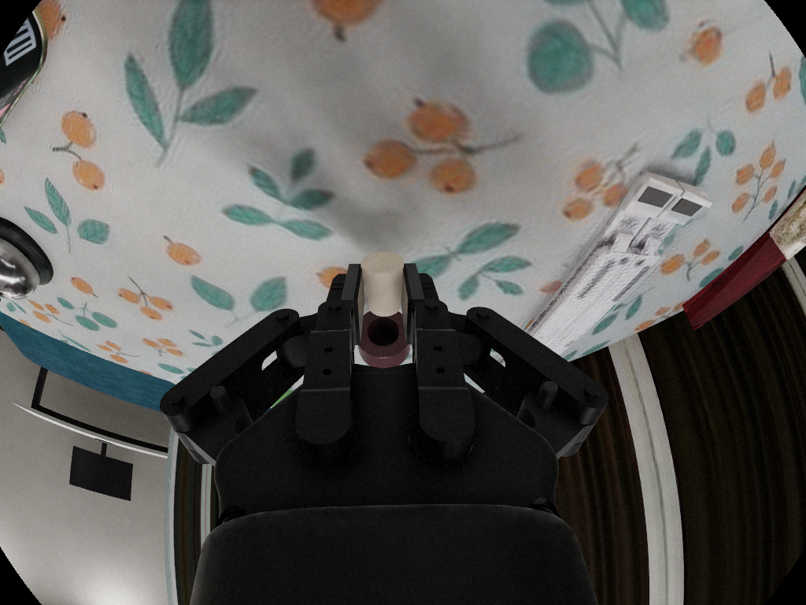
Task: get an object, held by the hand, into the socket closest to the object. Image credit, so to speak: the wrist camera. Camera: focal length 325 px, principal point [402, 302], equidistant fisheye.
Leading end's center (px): [385, 307]
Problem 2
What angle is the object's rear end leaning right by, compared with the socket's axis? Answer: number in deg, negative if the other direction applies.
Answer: 0
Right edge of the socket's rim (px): [399, 330]
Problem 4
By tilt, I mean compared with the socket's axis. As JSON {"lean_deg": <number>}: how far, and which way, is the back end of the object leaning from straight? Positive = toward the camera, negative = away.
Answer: {"lean_deg": -21}
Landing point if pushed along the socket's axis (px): [386, 337]
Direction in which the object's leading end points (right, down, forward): [0.02, 0.79, 0.61]
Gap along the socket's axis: 0.036 m
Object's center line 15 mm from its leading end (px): [383, 282]
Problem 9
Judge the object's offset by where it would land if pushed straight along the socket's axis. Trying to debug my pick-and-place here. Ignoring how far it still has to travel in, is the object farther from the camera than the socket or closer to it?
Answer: Closer
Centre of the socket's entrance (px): [383, 331]
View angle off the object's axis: 52 degrees
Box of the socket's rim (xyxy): [367, 317, 399, 346]
